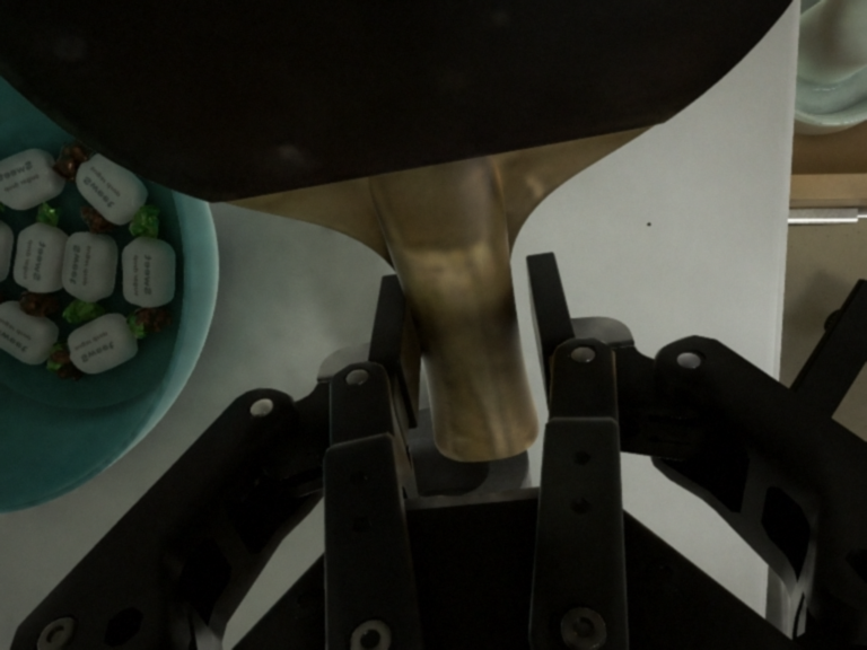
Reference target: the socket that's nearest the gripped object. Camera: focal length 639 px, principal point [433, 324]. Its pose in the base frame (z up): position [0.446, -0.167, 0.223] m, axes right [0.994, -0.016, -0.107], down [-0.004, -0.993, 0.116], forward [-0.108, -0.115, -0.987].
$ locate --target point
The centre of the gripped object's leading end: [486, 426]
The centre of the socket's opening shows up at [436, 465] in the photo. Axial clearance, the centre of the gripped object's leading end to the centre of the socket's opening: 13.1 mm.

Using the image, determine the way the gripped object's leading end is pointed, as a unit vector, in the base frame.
[0.09, -0.76, -0.64]

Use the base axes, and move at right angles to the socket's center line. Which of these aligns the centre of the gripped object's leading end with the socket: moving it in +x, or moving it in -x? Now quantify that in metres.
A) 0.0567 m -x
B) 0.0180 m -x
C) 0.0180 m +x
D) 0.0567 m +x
B

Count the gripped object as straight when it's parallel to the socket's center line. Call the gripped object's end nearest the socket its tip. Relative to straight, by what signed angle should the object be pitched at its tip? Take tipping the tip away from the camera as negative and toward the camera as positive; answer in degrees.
+13°

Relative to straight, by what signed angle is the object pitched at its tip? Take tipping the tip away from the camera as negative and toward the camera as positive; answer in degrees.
-13°

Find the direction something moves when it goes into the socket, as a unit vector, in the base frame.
[0.11, -0.88, -0.46]

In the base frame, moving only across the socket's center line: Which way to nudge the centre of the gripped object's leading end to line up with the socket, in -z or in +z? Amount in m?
+z, 0.0013 m

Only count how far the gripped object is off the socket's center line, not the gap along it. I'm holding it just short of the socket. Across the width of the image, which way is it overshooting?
To the right.

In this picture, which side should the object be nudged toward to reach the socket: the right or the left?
It should be nudged toward the left.
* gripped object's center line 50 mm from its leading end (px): [464, 318]
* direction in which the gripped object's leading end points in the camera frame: [0.17, 0.68, 0.71]
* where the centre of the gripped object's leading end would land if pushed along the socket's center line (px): [491, 456]
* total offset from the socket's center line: 0.0183 m
